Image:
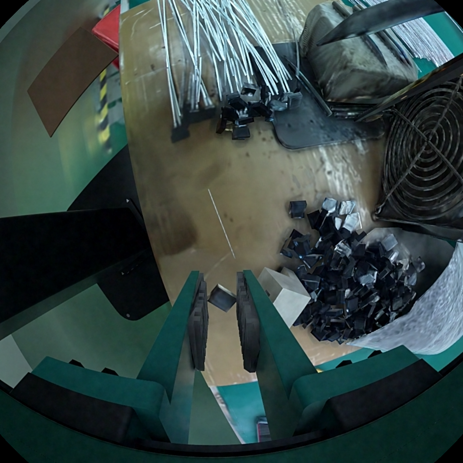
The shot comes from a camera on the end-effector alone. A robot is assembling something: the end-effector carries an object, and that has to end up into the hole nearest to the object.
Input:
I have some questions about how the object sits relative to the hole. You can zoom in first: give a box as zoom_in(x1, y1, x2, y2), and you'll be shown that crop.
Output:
zoom_in(200, 260, 300, 360)
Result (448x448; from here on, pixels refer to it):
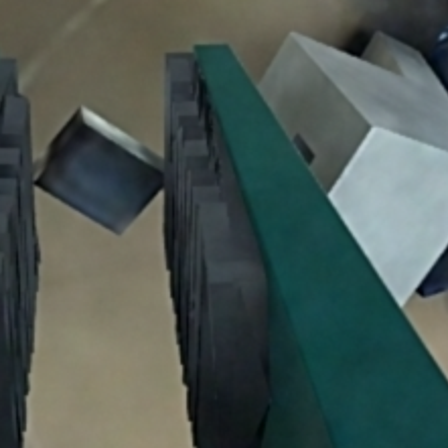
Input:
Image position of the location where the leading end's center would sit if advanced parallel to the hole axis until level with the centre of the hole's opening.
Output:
(265, 232)
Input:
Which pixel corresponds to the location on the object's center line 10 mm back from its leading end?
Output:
(77, 157)
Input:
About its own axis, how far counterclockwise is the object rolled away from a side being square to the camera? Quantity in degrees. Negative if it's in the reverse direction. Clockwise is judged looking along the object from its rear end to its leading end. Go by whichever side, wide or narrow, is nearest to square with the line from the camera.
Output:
-21
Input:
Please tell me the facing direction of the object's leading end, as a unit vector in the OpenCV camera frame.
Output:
[0.78, 0.59, 0.22]
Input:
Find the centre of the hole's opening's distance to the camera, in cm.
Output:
12.7 cm
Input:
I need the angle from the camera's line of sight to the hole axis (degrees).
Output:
55 deg
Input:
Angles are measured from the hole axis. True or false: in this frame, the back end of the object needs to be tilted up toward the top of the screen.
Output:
False
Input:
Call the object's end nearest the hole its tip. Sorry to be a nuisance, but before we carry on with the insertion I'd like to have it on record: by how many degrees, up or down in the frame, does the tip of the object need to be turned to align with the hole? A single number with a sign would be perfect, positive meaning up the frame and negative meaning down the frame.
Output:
+13°
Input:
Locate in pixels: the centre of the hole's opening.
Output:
(284, 178)
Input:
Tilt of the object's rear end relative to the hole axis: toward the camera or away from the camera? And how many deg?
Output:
Away, 3 deg
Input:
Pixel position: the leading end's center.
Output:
(143, 198)
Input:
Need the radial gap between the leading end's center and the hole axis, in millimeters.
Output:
8 mm
